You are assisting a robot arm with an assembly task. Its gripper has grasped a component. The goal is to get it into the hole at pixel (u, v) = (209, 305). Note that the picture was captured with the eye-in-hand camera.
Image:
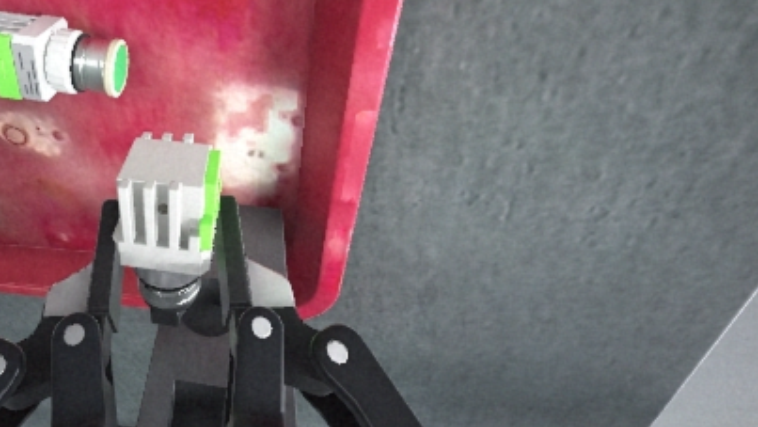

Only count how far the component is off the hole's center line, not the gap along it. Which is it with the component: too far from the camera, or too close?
Too close to the camera, 9.2 mm.

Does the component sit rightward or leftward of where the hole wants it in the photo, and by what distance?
Leftward, 16.9 mm

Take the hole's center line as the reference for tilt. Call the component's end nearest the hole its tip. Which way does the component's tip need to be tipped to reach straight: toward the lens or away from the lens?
Away from the lens, by 2°.

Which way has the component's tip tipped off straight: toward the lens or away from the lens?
Toward the lens, by 2°.

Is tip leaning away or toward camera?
toward
